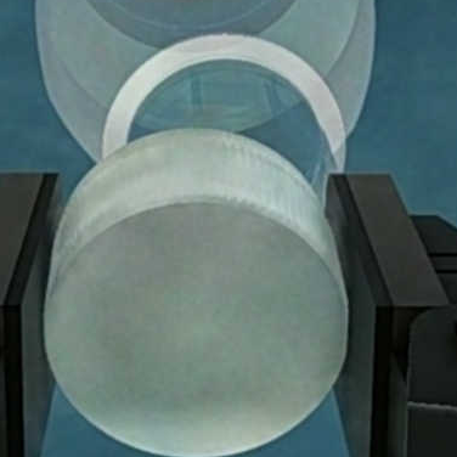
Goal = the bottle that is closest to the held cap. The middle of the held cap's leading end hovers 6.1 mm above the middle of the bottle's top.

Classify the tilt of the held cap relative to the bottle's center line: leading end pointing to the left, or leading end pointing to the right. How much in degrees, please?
1 degree right

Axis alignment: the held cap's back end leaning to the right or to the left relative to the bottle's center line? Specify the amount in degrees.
1 degree left

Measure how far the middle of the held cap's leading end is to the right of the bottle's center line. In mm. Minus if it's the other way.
-5

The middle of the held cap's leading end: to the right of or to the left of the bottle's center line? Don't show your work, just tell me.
Left

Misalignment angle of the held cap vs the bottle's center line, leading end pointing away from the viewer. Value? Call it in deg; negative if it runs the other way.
-6

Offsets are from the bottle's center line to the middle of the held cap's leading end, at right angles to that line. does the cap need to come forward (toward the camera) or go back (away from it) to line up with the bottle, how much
forward, 2 mm

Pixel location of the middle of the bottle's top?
(231, 204)

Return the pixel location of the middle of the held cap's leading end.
(193, 250)

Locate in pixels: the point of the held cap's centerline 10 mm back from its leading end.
(195, 300)

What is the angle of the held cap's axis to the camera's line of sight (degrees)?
31

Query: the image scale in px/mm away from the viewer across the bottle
8.0

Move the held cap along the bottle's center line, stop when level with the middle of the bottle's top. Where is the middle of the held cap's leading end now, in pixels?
(192, 228)

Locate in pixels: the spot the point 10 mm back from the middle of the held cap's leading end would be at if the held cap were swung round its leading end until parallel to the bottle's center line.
(195, 290)
